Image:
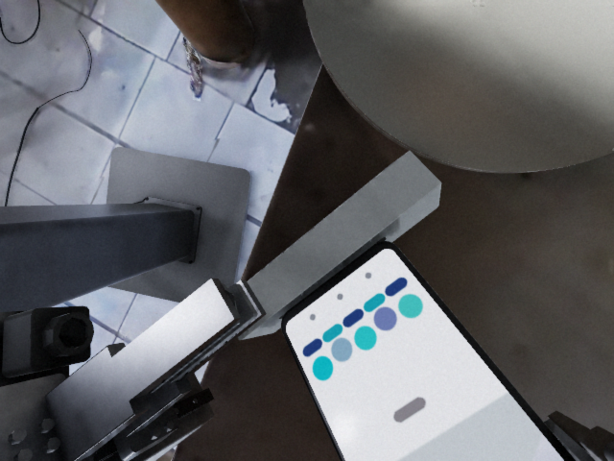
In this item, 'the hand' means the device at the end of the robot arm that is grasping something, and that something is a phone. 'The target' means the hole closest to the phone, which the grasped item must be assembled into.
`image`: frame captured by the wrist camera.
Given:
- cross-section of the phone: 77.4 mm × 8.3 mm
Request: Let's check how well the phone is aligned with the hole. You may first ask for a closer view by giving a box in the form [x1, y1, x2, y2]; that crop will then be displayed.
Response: [210, 151, 520, 461]
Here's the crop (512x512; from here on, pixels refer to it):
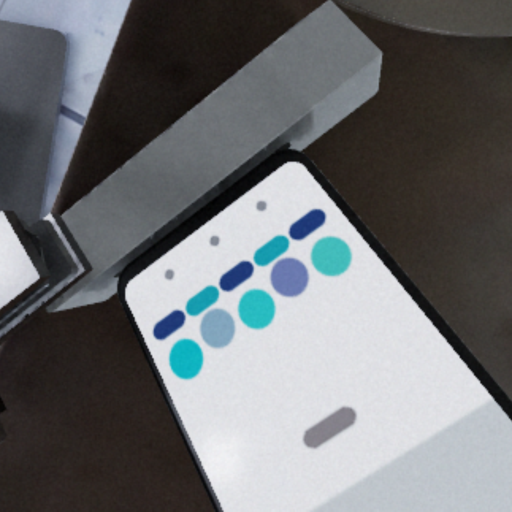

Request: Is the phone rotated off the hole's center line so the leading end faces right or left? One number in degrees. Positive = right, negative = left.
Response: 3

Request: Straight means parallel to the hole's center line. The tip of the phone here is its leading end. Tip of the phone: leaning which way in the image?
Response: Right

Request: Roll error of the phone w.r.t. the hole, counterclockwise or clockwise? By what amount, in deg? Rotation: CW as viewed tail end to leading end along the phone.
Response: 0°

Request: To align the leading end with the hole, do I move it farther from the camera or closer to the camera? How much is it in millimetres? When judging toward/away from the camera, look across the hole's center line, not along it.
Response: Hard to tell from this view: probably between 1.0 mm farther and 13.0 mm farther. I'd look again from closer, or from another side.

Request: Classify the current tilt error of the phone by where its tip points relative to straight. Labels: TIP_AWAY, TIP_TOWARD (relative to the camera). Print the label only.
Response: TIP_AWAY

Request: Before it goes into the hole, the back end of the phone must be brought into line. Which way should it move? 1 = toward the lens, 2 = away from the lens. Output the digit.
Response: 2
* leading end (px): (201, 212)
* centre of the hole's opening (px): (200, 212)
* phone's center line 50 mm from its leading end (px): (288, 352)
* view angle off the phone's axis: 65°
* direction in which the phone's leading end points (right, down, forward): [-0.44, -0.69, 0.57]
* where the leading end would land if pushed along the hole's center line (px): (197, 206)
